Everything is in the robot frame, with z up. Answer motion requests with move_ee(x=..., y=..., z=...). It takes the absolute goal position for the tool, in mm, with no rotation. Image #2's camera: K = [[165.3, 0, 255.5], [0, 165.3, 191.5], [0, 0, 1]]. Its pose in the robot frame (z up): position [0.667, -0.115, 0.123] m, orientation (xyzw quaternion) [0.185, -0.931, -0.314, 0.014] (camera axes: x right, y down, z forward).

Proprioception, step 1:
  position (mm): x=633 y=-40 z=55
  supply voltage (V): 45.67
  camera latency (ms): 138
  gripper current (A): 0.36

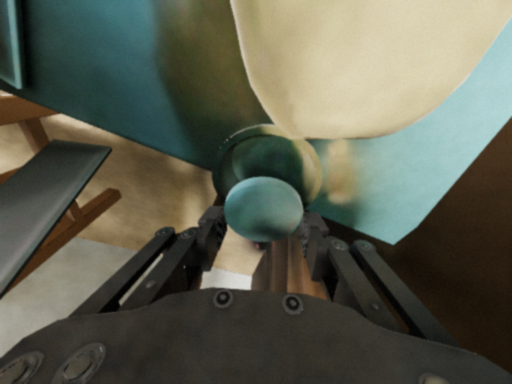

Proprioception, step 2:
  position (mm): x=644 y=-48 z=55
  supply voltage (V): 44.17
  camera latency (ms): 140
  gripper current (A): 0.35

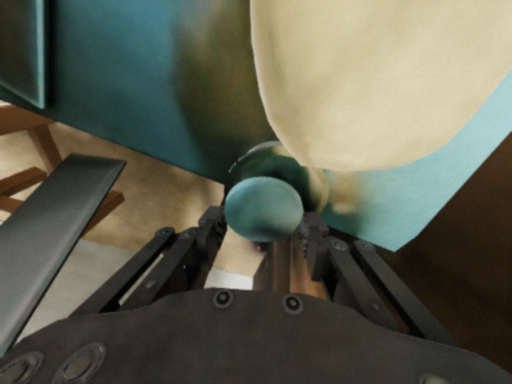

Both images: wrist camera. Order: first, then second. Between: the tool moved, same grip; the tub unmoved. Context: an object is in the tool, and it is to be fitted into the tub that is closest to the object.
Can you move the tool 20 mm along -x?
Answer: move_ee(x=624, y=-48, z=55)
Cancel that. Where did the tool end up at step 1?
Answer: x=633 y=-40 z=55
